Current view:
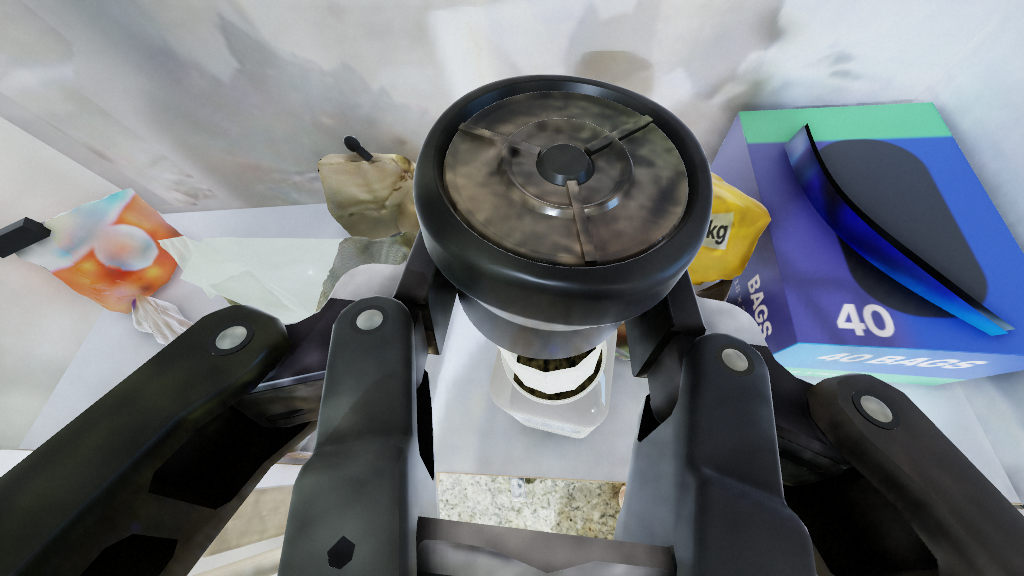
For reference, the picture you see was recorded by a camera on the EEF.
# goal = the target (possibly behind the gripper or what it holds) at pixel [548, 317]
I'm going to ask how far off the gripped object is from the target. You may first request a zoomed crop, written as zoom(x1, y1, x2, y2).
zoom(380, 90, 750, 460)
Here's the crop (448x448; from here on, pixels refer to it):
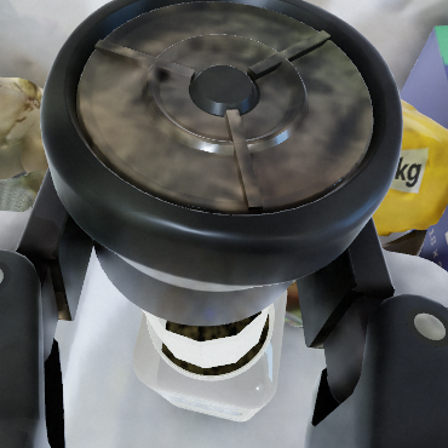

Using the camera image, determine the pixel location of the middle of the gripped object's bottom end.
(198, 224)

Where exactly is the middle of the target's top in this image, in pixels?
(204, 275)

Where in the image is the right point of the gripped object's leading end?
(301, 220)

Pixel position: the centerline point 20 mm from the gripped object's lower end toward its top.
(209, 166)

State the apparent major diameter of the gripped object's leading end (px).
213 px

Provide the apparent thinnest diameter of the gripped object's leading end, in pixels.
181 px

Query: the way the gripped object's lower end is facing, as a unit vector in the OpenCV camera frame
[-0.02, 0.48, 0.88]

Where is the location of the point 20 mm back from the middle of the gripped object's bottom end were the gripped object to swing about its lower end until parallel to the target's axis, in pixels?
(192, 171)

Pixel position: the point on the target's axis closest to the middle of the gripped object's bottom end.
(198, 222)

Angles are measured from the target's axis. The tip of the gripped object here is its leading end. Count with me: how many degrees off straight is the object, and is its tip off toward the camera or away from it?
2 degrees, toward the camera.

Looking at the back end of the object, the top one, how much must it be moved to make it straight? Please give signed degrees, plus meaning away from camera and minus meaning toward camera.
-2°

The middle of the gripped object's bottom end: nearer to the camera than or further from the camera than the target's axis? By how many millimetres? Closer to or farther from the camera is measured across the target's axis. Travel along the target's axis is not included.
Nearer, 0.4 mm

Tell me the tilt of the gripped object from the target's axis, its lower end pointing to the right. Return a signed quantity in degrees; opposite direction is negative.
-9

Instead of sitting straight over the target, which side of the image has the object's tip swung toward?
Left
